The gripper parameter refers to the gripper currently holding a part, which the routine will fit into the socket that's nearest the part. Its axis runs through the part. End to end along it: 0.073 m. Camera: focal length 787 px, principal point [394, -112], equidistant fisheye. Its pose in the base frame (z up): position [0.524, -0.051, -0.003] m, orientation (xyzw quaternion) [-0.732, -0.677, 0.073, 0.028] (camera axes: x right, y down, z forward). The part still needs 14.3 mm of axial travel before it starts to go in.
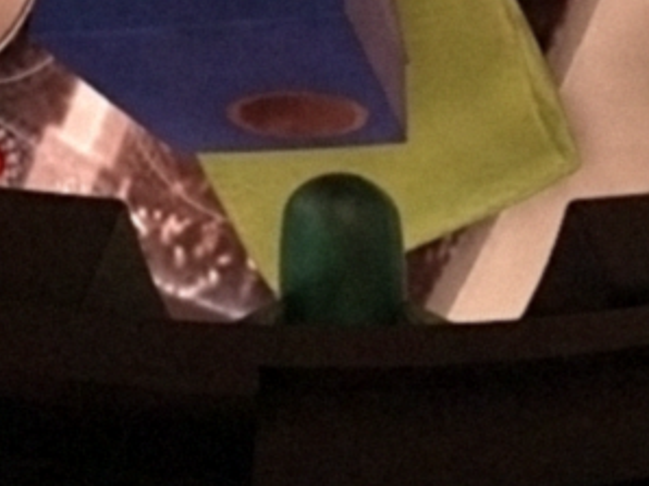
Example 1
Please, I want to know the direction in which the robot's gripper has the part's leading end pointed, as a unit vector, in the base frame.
[-0.88, 0.01, -0.47]
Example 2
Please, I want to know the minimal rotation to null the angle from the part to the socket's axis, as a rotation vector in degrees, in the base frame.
[0, 1, 1]
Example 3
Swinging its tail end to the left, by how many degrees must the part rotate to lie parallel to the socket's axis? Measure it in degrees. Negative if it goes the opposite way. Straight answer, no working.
-1
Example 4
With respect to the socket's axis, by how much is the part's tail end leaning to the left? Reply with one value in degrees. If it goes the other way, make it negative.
1
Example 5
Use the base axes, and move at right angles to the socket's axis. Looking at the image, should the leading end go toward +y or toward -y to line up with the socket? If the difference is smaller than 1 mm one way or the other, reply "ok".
-y
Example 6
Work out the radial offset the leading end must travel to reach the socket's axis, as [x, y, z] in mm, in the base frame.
[0.5, -9.9, -1.0]
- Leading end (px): [340, 174]
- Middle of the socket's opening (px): [297, 116]
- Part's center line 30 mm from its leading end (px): [339, 309]
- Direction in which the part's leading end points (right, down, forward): [-0.02, -0.81, 0.59]
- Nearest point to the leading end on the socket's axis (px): [296, 176]
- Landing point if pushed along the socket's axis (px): [339, 113]
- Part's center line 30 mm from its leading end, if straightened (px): [341, 309]
